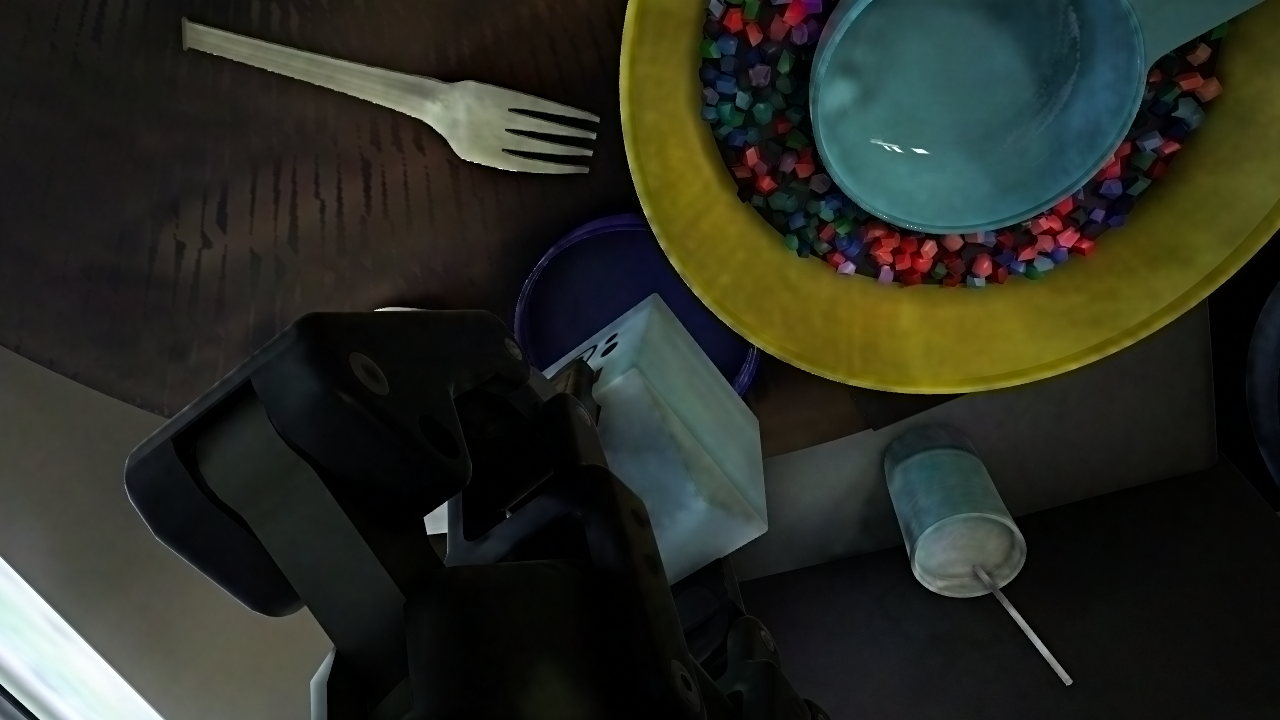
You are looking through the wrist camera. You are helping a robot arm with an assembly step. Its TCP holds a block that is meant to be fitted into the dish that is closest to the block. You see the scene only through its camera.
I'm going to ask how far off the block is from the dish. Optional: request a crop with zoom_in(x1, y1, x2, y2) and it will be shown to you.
zoom_in(310, 60, 880, 630)
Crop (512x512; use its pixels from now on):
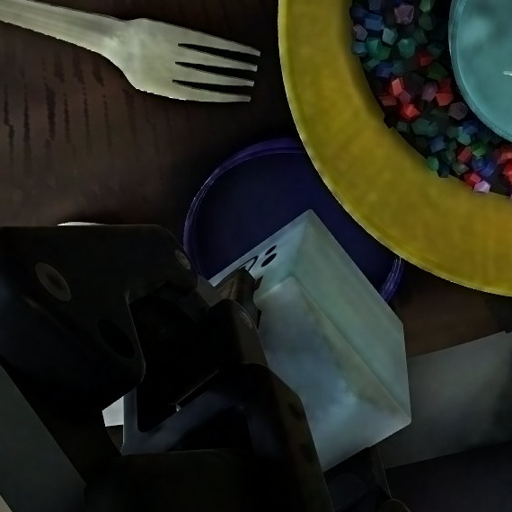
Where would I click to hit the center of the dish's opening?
(292, 253)
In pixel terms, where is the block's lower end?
(294, 309)
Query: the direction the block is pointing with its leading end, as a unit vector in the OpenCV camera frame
[0.10, -0.35, 0.93]
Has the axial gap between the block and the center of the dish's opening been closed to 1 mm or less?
no
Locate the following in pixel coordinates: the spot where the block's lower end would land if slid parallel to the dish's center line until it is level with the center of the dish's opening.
(313, 218)
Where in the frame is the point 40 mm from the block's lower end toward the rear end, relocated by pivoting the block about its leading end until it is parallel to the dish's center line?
(277, 388)
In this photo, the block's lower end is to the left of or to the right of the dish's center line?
right
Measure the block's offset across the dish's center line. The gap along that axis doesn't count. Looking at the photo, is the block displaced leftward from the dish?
No
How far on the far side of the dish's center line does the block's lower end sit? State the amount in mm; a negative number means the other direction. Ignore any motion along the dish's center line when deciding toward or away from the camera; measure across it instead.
-17.4
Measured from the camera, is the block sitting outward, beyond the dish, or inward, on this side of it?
Inward
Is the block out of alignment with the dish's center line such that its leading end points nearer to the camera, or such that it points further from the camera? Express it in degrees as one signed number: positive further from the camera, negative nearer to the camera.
+8.2
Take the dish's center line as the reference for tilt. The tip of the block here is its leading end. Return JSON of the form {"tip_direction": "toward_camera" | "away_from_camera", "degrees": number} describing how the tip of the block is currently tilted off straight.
{"tip_direction": "away_from_camera", "degrees": 8.2}
